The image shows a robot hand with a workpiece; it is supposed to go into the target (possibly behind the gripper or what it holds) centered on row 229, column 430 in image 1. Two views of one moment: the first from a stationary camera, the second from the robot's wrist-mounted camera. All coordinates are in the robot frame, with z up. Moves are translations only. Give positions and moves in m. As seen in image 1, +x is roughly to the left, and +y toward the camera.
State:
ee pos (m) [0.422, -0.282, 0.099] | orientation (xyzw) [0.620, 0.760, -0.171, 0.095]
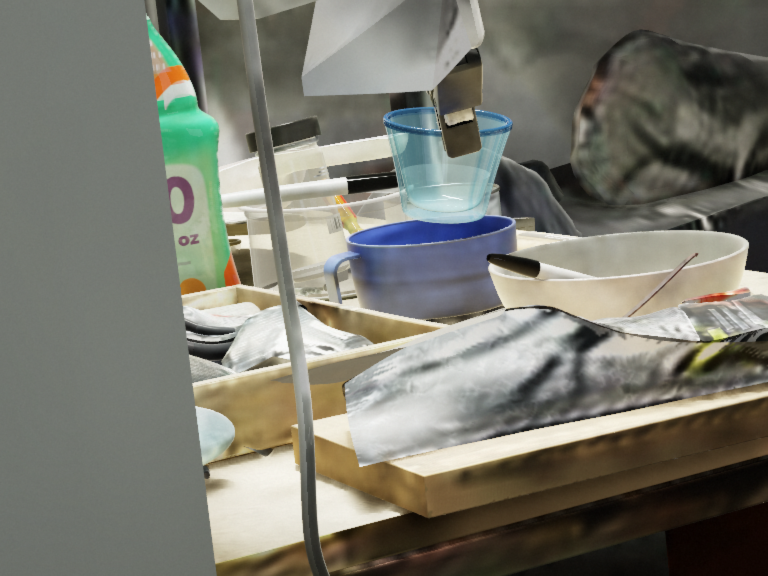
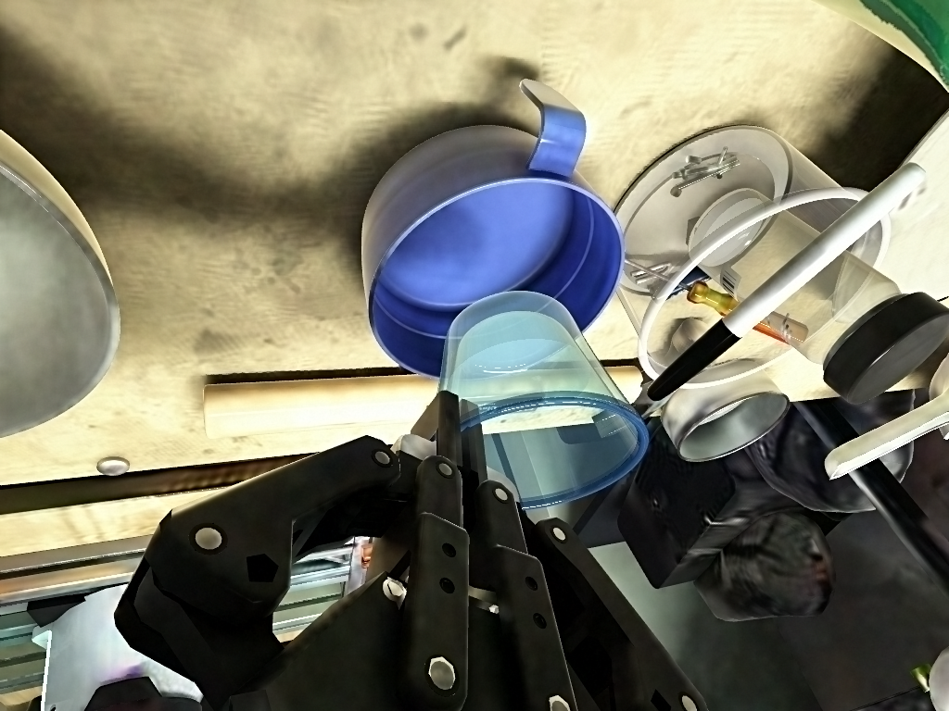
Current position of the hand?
[0.422, -0.282, 0.099]
